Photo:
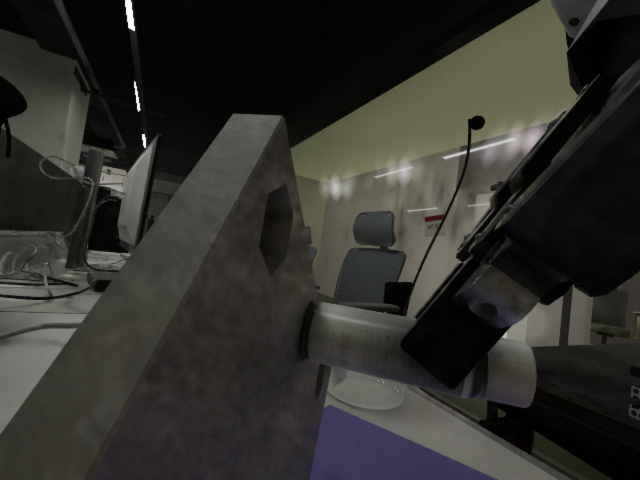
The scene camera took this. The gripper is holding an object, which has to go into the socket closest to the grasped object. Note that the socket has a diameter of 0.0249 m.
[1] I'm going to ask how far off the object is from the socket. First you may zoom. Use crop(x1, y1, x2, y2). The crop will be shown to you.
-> crop(220, 110, 590, 480)
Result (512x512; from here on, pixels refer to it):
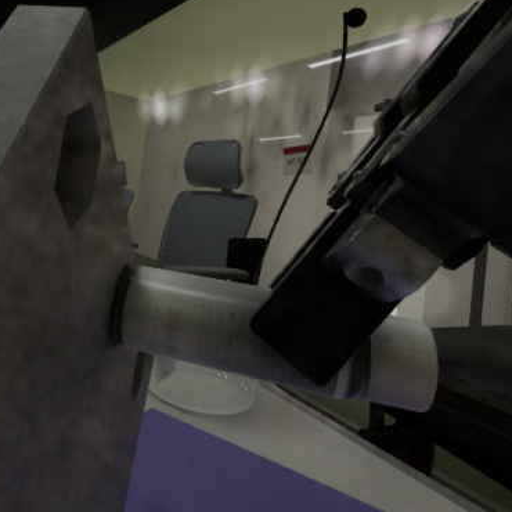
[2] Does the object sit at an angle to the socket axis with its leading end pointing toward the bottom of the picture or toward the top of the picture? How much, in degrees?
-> Up, 1°
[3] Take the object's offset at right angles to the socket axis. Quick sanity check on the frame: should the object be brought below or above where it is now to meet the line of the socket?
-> Below
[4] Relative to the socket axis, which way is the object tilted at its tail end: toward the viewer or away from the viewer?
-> Toward
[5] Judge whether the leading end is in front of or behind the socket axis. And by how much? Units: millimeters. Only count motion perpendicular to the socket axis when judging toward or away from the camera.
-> 0.0 mm
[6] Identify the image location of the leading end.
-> [127, 304]
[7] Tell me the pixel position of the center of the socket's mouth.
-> [120, 305]
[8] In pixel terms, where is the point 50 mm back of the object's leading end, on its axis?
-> [303, 341]
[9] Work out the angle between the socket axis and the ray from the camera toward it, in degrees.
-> 78°
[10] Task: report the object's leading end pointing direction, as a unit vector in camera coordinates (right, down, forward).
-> [-0.94, -0.11, 0.32]
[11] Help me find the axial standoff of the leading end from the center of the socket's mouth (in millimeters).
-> 1.8 mm
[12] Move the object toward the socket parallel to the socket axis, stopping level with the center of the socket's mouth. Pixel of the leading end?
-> [121, 303]
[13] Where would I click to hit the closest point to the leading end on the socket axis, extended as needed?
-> [126, 306]
